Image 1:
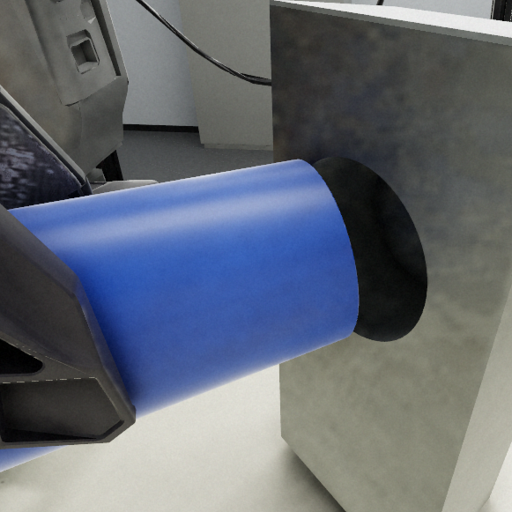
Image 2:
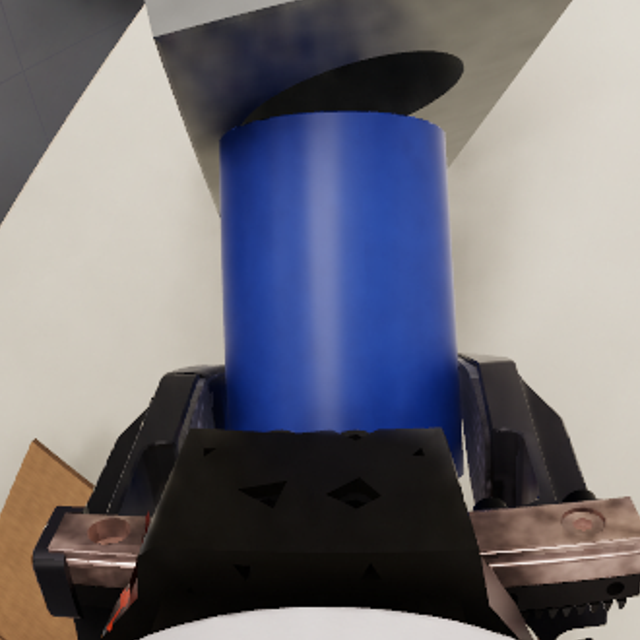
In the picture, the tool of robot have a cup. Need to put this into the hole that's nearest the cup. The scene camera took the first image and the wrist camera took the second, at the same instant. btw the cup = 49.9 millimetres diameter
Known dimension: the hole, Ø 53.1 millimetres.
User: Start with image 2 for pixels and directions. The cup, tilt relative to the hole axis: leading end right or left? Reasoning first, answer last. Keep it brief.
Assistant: Leading end at (332, 140)
50 mm back along its center line: (341, 368)
If it were straight, that would be at (402, 357)
The difference has a component of 61.6 px left
At about 4.66 px/mm, that's 61.6 / 4.66 = 13.2 mm
Its back end leans asin(13.2 / 50) = 15° that way, so its leading end points right
Answer: Right

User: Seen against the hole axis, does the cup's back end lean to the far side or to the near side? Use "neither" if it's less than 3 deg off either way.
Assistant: neither

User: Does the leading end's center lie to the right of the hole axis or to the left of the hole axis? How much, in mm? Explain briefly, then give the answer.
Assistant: Leading end at (332, 140), hole at (352, 104)
Gap along the axis ≈ 6.8 mm
Pushed straight in, it lands at (323, 112)
Its miss has a component of 30.0 px left
Scale that way ≈ 4.45 px/mm
Offset = 30.0 / 4.45 = 6.7 mm
Answer: Left, 6.7 mm

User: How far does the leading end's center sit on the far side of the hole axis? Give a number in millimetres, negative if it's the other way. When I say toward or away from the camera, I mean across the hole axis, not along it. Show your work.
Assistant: Image 2: leading end at (332, 140), hole at (352, 104)
Image 1: leading end at (315, 250), hole at (350, 252)
Let g be the gap along the axis, d the offset away from image 2's camera, and s the offset to the right in image 2
s ≈ -6.8 mm
In image 2 it looks 6.1 mm out along the axis: 0.96 g + 0.3 d + 0.01 s = 6.1
In image 1 it looks -4.6 mm across the axis (down is positive): 0.84 d + 0.54 s = -4.6
Solving: g = 6.8 mm, d = -1.1 mm
Answer: -1.1
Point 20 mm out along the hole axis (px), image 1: (291, 279)
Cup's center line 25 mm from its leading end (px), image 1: (223, 275)
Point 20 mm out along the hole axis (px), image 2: (379, 187)
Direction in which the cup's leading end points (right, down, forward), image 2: [-0.06, -0.98, 0.17]
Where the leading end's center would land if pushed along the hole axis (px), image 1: (334, 242)

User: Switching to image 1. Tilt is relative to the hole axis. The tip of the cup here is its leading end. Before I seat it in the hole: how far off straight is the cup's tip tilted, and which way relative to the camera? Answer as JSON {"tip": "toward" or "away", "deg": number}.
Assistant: {"tip": "toward", "deg": 14}

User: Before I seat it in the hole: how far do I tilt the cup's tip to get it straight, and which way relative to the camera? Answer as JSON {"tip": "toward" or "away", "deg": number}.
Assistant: {"tip": "away", "deg": 14}
